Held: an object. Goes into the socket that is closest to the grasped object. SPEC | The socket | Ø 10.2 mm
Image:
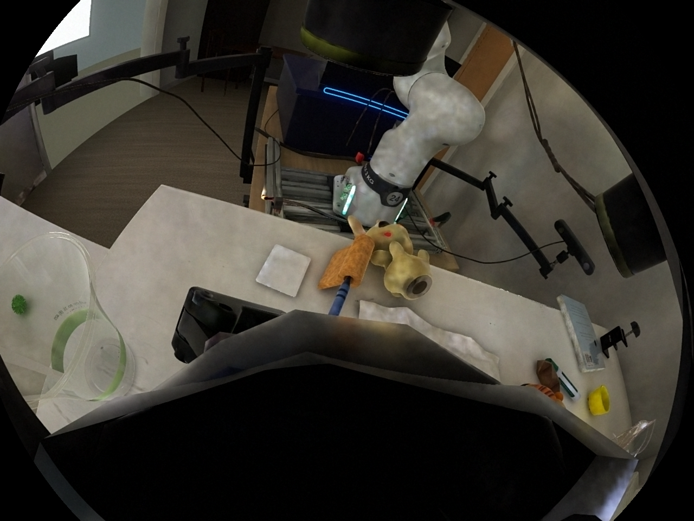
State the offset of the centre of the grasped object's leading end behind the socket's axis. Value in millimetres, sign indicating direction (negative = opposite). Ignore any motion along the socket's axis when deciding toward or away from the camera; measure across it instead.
-6.7
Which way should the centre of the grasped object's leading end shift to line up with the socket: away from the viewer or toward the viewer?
Away
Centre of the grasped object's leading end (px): [349, 276]
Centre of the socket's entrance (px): [349, 279]
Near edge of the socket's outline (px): [350, 276]
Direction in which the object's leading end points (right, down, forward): [0.31, -0.66, 0.68]
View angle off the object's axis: 50.1°
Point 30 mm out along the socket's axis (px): [337, 306]
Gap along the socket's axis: 2.2 mm
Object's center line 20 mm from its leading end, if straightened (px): [342, 294]
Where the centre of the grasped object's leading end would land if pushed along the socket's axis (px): [350, 274]
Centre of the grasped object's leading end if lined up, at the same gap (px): [348, 281]
